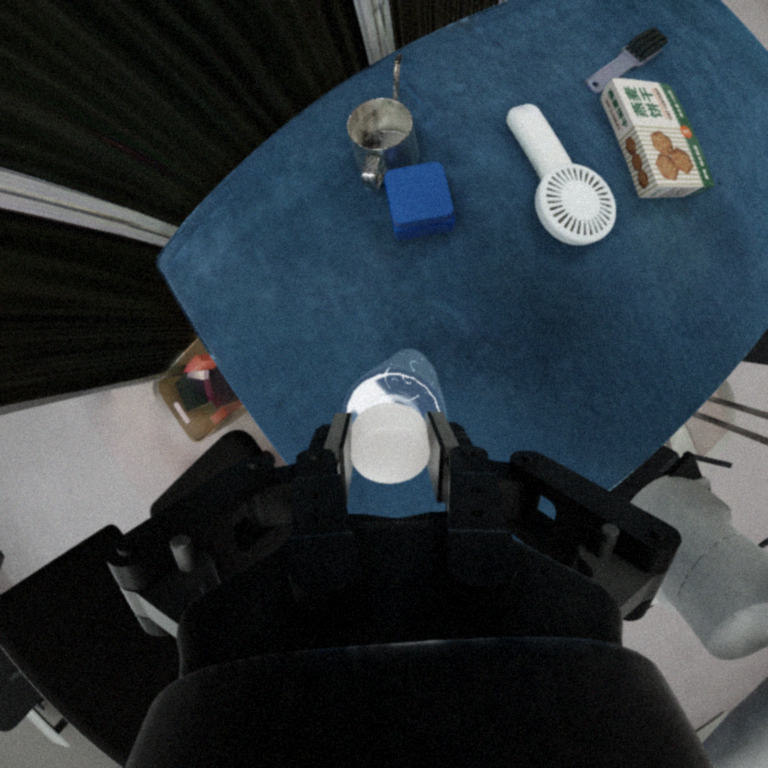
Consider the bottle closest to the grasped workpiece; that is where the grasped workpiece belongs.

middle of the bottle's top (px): (392, 425)
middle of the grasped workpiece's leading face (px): (389, 433)
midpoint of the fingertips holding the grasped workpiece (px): (389, 440)
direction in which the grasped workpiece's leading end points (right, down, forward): [-0.03, -0.53, 0.85]
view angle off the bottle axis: 15.3°
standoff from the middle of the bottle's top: 32 mm
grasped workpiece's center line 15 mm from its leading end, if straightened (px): (385, 444)
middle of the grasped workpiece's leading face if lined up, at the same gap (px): (384, 444)
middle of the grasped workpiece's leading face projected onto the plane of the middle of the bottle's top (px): (395, 416)

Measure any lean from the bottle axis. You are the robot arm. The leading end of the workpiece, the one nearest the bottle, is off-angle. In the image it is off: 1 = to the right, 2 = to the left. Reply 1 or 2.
2

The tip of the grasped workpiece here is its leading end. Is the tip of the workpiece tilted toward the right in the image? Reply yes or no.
no

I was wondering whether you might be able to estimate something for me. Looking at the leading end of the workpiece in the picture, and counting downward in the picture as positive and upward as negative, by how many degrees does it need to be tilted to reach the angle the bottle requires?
+24.0°

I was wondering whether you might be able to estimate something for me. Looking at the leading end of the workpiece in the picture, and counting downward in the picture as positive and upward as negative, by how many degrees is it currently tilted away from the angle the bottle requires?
-24.0°

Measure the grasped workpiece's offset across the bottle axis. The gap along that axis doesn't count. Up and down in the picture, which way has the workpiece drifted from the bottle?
Up

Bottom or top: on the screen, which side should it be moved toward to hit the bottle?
bottom
